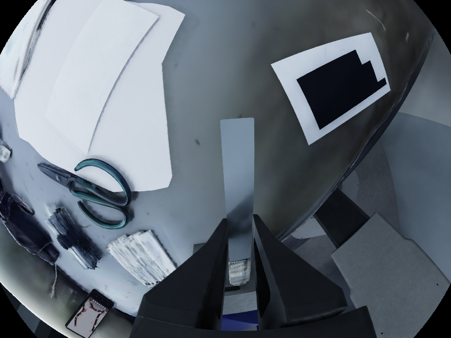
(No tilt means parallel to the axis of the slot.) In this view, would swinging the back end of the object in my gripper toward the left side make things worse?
No

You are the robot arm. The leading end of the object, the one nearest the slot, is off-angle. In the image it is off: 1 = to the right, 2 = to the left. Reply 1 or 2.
2

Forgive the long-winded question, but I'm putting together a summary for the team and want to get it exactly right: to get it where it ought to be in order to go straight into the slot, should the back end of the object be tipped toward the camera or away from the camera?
Away

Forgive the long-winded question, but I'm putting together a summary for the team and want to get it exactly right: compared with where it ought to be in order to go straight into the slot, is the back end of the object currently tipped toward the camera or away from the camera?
Toward

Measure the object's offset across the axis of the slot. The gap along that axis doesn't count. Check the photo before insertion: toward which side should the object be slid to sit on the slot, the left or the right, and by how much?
The left, 11.8 mm

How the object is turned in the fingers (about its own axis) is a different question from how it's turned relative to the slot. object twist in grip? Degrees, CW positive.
-14°

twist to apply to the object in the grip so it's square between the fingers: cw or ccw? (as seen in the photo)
cw

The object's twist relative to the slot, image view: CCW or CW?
CCW

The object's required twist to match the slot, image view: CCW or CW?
CW

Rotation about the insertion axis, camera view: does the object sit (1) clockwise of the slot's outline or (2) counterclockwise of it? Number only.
2
